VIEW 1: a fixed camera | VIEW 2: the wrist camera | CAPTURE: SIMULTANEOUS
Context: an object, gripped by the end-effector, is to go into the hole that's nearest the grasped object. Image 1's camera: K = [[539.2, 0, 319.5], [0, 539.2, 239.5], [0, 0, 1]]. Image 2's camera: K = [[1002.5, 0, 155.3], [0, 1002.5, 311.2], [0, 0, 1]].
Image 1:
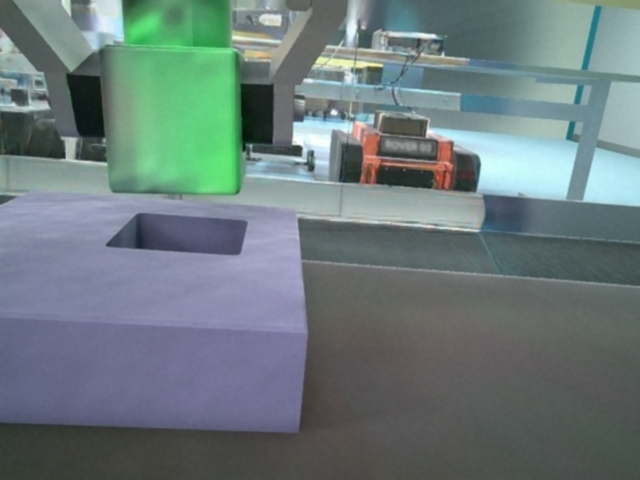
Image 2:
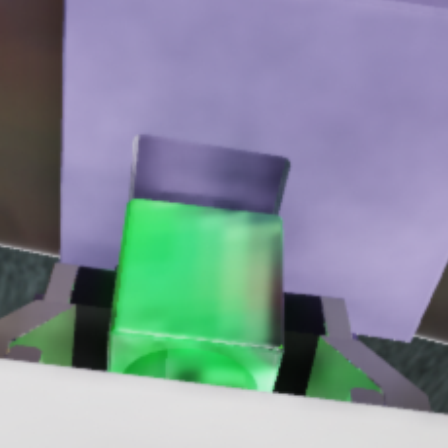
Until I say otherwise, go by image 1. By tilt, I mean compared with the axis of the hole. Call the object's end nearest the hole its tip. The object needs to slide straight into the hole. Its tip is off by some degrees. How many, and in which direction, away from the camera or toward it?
2 degrees, toward the camera.

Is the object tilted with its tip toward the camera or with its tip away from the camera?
It's tilted 2° with its tip toward the camera.

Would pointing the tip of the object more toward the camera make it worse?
Yes

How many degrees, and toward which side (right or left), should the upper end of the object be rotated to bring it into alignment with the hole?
3° to the right

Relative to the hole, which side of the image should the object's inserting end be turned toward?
Left

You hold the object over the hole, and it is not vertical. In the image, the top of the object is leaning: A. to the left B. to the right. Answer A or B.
A

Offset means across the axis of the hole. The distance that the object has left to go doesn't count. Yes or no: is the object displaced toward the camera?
No
